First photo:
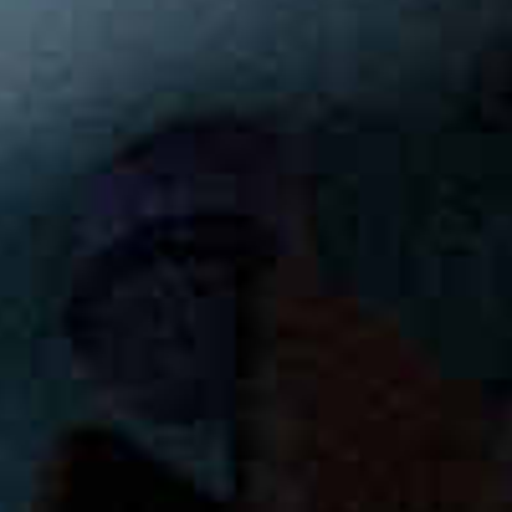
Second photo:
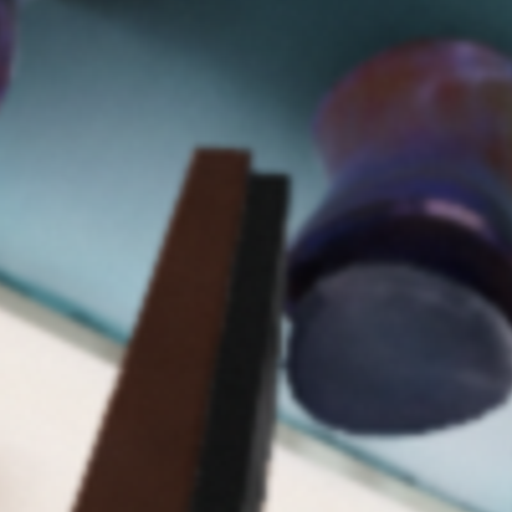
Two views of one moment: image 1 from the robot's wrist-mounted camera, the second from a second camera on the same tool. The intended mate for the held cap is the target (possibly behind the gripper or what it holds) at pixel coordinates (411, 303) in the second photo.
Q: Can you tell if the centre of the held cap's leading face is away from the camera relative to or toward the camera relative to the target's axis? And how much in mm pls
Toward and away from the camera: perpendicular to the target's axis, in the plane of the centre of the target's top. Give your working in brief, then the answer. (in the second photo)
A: The second photo: leading end at (399, 348), target at (411, 303)
The first photo: leading end at (189, 346), target at (190, 323)
Let g be the gap along the axis, d the offset away from the second photo's camera, and s the offset to the right in the second photo
s ≈ -0.4 mm
In the second photo it looks 3.7 mm out along the axis: 0.77 g + 0.64 d = 3.7
In the first photo it looks 2.2 mm out along the axis: 0.54 g - 0.55 d + 0.64 s = 2.2
Solving: g = 4.7 mm, d = 0.1 mm
So: 0.1 mm away
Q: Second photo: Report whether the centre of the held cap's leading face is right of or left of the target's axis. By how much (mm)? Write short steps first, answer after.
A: Leading end at (399, 348), target at (411, 303)
Gap along the axis ≈ 4.7 mm
Pushed straight on, it lands at (407, 303)
Its miss has a component of 4.6 px left
Scale that way ≈ 11.8 px/mm
Offset = 4.6 / 11.8 = 0.4 mm
So: 0.4 mm left
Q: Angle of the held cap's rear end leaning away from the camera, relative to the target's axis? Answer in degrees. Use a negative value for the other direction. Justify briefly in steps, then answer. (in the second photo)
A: Leading end at (399, 348)
10 mm back along its center line: (392, 448)
If it were straight, that would be at (380, 452)
The difference has a component of 5.7 px toward the camera
At about 7.97 px/mm, that's 5.7 / 7.97 = 0.7 mm
Its rear end leans asin(0.7 / 10) = 4° that way, so its leading end points away from the camera
So: -4
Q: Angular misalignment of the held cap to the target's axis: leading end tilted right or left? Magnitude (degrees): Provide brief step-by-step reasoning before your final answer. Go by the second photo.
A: Leading end at (399, 348)
10 mm back along its center line: (392, 448)
If it were straight, that would be at (380, 452)
The difference has a component of 10.7 px right
At about 12.87 px/mm, that's 10.7 / 12.87 = 0.8 mm
Its rear end leans asin(0.8 / 10) = 5° that way, so its leading end points left
So: 5° left
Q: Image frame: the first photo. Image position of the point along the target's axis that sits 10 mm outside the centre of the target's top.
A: (185, 382)
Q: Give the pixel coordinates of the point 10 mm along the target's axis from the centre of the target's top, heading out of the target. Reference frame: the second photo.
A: (394, 401)
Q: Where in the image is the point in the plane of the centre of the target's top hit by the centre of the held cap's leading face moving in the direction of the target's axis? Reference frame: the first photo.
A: (192, 319)
